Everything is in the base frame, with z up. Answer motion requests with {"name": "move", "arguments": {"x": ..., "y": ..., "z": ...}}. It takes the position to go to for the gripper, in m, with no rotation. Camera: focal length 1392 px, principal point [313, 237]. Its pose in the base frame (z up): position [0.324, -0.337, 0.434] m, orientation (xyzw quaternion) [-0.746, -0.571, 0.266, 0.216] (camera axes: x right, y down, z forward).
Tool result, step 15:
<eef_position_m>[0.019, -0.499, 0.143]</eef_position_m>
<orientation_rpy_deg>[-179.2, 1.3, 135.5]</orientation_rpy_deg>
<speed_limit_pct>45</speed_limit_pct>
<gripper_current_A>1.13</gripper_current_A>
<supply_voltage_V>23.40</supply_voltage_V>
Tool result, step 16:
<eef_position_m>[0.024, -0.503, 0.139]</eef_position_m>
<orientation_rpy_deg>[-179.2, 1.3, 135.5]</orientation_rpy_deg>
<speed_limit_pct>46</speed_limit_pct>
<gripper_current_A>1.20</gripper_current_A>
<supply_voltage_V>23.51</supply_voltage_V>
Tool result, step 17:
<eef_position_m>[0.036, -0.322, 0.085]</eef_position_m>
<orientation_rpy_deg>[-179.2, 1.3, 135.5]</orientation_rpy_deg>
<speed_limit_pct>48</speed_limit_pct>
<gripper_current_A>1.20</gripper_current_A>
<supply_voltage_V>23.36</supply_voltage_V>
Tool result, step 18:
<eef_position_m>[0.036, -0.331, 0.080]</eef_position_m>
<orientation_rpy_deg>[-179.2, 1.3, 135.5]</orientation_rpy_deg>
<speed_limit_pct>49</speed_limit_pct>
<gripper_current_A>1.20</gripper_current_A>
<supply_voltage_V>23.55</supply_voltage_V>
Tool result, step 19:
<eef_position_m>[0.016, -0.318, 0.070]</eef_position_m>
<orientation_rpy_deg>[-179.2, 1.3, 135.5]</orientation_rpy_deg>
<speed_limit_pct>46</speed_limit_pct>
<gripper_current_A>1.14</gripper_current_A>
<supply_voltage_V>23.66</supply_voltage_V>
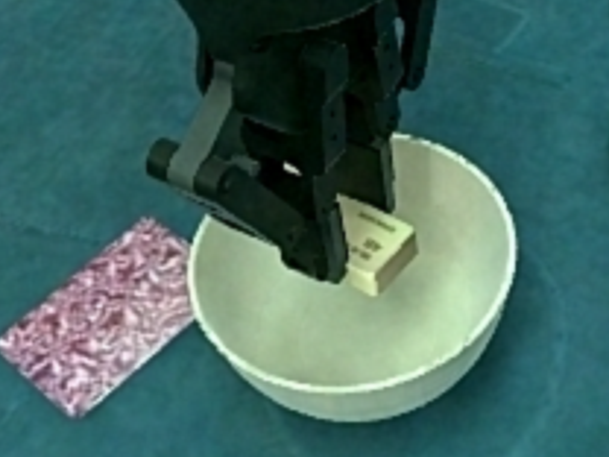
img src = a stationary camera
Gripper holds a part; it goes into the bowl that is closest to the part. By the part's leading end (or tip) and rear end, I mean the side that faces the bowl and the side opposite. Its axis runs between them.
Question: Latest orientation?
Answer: [-179.2, 1.3, 135.5]
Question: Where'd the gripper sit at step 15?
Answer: [0.019, -0.499, 0.143]
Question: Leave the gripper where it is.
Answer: {"name": "move", "arguments": {"x": 0.016, "y": -0.318, "z": 0.070}}
